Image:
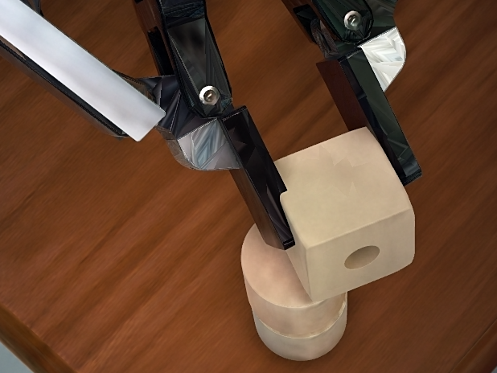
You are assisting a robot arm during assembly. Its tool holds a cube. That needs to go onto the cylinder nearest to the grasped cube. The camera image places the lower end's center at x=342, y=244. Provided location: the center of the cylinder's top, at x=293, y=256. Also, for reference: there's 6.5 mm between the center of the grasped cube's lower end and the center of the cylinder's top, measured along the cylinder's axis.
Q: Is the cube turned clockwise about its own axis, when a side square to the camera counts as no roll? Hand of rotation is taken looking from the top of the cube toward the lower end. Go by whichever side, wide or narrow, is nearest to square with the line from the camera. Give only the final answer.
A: no

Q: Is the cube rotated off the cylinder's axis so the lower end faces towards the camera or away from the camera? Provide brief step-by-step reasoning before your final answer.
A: Lower end at x=342, y=244
20 mm back along its center line: x=339, y=205
If it were straight, that would be at x=344, y=221
The difference has a component of 16.4 px away from the camera
At about 3.7 px/mm, that's 16.4 / 3.7 = 4.4 mm
Its top leans asin(4.4 / 20) = 13° that way, so its lower end points towards the camera
Answer: towards

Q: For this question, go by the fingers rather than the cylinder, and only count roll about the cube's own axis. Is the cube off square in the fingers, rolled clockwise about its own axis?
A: yes

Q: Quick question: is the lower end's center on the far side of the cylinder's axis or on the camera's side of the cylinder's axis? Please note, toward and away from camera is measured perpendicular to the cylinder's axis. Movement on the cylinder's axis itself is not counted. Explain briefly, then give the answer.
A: Lower end at x=342, y=244, cylinder at x=293, y=256
Gap along the axis ≈ 6.5 mm
Pushed straight on, it lands at x=342, y=251
Its miss has a component of 5.7 px away from the camera
Scale that way ≈ 3.5 px/mm
Offset = 5.7 / 3.5 = 1.6 mm
Answer: far side
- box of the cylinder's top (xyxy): [240, 206, 346, 307]
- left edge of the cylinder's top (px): x=240, y=255
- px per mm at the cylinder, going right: 3.7
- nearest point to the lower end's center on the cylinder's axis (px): x=293, y=249
